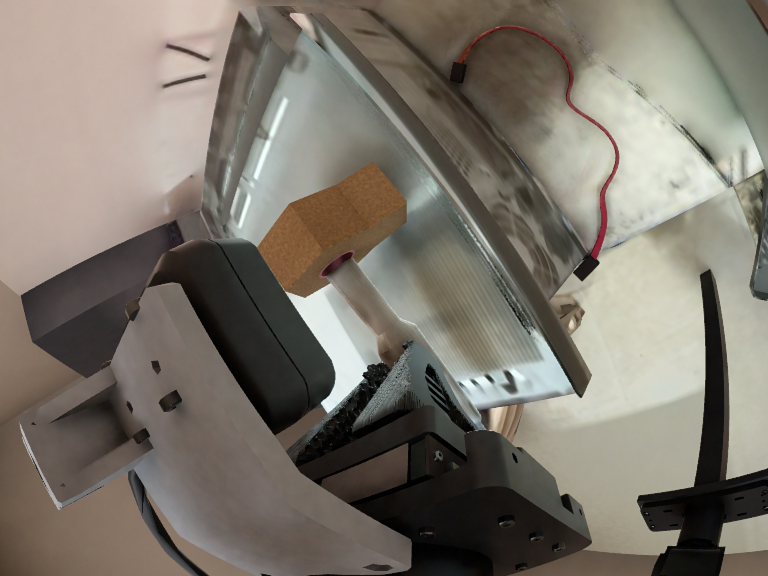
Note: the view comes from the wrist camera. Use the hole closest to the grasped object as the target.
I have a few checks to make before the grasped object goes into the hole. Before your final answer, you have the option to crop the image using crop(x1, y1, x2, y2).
crop(280, 210, 420, 350)
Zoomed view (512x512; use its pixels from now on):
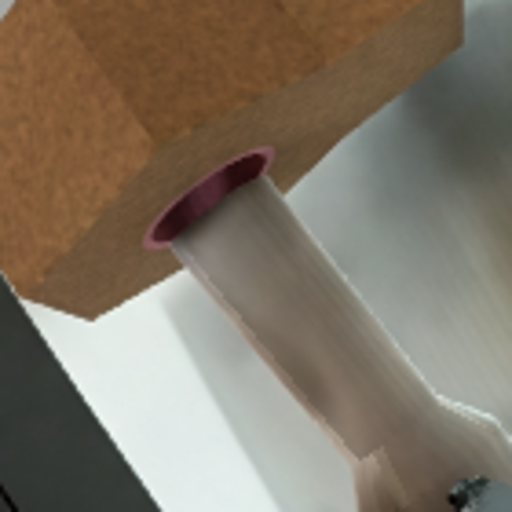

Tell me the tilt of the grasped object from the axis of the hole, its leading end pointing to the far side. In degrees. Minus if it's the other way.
-5

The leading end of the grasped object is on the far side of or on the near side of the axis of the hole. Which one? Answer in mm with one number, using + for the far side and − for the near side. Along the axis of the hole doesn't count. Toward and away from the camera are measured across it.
-2

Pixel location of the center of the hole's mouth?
(209, 199)

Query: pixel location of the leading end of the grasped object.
(216, 209)

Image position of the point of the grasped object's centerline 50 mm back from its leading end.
(431, 500)

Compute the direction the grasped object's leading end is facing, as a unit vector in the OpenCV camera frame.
[-0.60, -0.80, 0.04]

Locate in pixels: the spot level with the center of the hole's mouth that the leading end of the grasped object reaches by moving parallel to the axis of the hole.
(206, 195)
